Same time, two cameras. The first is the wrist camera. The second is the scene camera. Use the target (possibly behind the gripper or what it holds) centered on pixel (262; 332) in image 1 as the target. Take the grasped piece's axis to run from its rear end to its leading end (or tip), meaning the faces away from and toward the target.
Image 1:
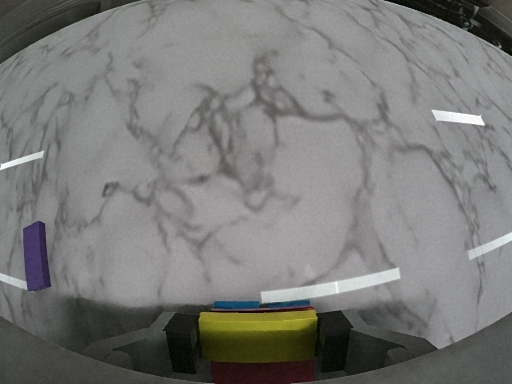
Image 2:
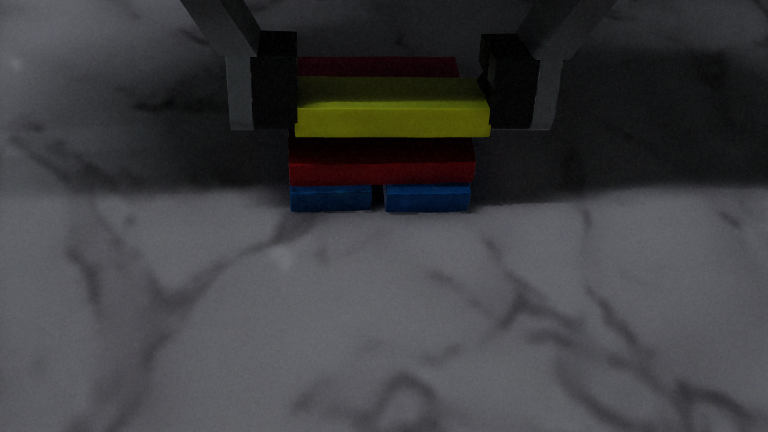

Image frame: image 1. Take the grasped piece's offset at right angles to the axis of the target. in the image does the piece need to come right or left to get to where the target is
right
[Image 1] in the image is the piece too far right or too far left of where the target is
too far left
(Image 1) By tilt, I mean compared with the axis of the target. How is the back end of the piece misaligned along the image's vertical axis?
Tilted down
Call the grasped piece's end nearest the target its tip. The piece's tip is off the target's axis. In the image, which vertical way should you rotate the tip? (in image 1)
Down
